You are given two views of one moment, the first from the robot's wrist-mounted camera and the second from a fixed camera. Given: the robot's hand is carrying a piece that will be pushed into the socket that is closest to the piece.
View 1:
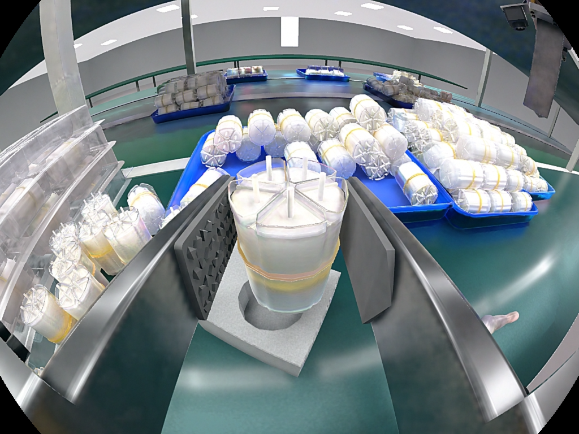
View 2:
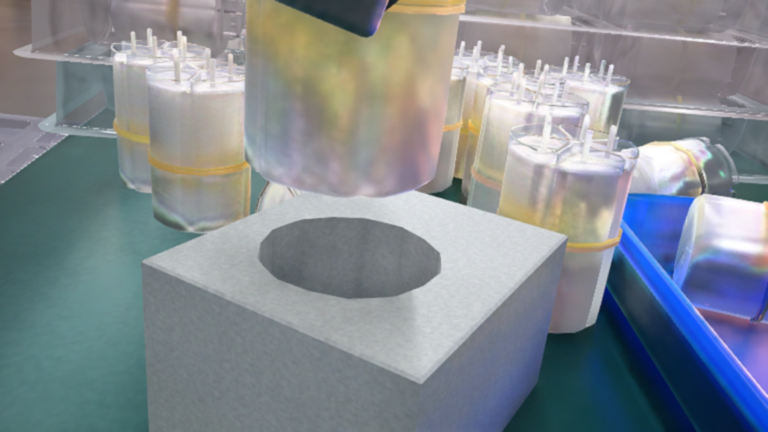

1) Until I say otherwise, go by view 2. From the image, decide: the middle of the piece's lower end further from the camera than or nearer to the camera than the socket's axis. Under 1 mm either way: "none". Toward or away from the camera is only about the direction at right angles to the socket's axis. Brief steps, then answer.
View 2: leading end at x=341, y=166, socket at x=350, y=252
View 1: leading end at x=288, y=282, socket at x=272, y=298
Let g be the gap along the axis, d the offset away from view 2's camera, and s the offset to the right in view 2
s ≈ -3.4 mm
In view 2 it looks 17.1 mm out along the axis: 0.9 g + 0.43 d + 0.01 s = 17.1
In view 1 it looks 9.2 mm across the axis (right is positive): -1.0 d + 0.02 s = 9.2
Solving: g = 23.5 mm, d = -9.3 mm
So: Nearer
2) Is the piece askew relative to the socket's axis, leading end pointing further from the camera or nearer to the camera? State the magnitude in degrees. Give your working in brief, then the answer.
If it were straight, the piece would be seen about 71° from end-on
It's seen about 71° from end-on
Its back end leans 71 - 71 = 0°
So: 0°
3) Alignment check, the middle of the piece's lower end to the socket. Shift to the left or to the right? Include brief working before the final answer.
Leading end at x=341, y=166, socket at x=350, y=252
Gap along the axis ≈ 23.4 mm
Pushed straight in, it lands at x=333, y=270
Its miss has a component of 15.5 px to the left
Scale that way ≈ 4.55 px/mm
Offset = 15.5 / 4.55 = 3.4 mm
So: Right
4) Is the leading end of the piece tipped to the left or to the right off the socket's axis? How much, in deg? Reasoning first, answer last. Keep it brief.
Leading end at x=341, y=166
20 mm back along its center line: x=349, y=67
If it were straight, that would be at x=348, y=66
The difference has a component of 1.0 px to the right
At about 5.27 px/mm, that's 1.0 / 5.27 = 0.2 mm
Its back end leans asin(0.2 / 20) = 1° that way, so its leading end points to the left
So: 1° left
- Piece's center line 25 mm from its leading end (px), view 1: x=288, y=251
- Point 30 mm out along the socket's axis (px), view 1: x=268, y=271
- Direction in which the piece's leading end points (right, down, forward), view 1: [0.00, 0.74, 0.67]
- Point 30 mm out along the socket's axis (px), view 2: x=361, y=124
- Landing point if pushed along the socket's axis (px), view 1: x=288, y=302
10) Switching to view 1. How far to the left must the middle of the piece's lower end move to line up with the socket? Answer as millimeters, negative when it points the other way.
9.4
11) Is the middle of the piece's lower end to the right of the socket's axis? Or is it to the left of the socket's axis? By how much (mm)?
9.4 mm right
